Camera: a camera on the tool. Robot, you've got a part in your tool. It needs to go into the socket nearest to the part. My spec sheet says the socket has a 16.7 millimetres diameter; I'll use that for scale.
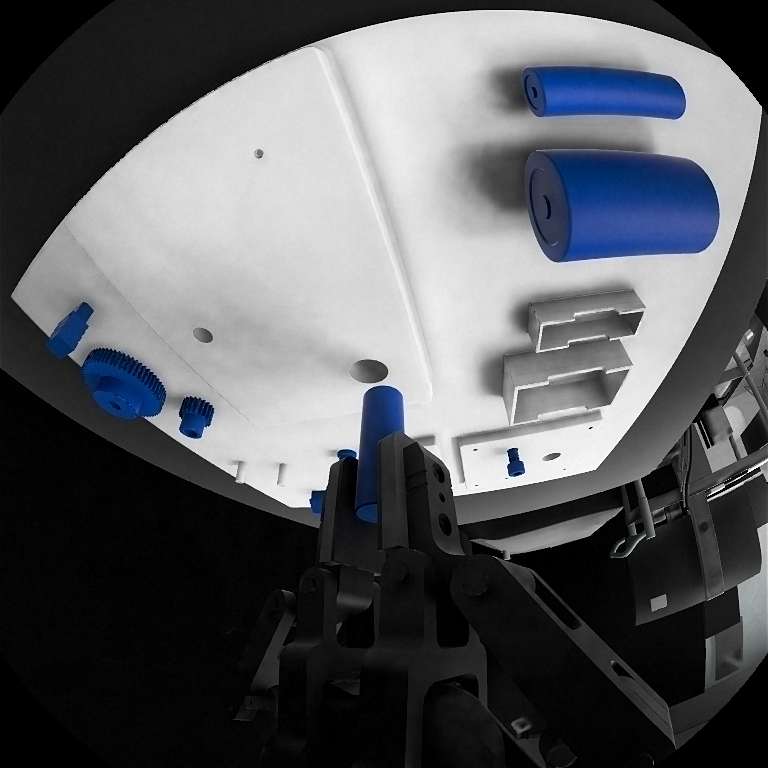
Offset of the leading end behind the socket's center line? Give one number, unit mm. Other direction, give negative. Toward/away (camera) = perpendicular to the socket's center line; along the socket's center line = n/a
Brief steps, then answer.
Leading end at (383, 399), socket at (368, 372)
Gap along the axis ≈ 15.2 mm
Pushed straight in, it lands at (382, 369)
Its miss has a component of 3.0 px toward the viewer
Scale that way ≈ 1.44 px/mm
Offset = 3.0 / 1.44 = 2.1 mm
So: -2.1
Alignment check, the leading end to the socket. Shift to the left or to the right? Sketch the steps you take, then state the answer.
Leading end at (383, 399), socket at (368, 372)
Gap along the axis ≈ 15.2 mm
Pushed straight in, it lands at (382, 369)
Its miss has a component of 14.3 px to the right
Scale that way ≈ 2.33 px/mm
Offset = 14.3 / 2.33 = 6.1 mm
So: Left
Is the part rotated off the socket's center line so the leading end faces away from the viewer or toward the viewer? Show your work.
Leading end at (383, 399)
10 mm back along its center line: (382, 418)
If it were straight, that would be at (383, 421)
The difference has a component of 2.5 px toward the viewer
At about 1.29 px/mm, that's 2.5 / 1.29 = 1.9 mm
Its tail end leans asin(1.9 / 10) = 11° that way, so its leading end points away from the viewer
So: Away
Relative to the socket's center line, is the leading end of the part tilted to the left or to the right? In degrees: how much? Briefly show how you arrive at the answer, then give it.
Leading end at (383, 399)
10 mm back along its center line: (382, 418)
If it were straight, that would be at (383, 421)
The difference has a component of 0.7 px to the left
At about 2.63 px/mm, that's 0.7 / 2.63 = 0.3 mm
Its tail end leans asin(0.3 / 10) = 2° that way, so its leading end points to the right
So: 2° right
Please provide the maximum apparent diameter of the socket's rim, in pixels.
39
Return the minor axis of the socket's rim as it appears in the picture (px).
24
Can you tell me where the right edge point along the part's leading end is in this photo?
(403, 399)
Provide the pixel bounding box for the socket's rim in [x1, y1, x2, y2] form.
[349, 359, 387, 383]
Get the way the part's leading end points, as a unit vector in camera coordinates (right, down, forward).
[0.01, -0.68, 0.73]
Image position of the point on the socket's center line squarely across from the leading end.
(367, 401)
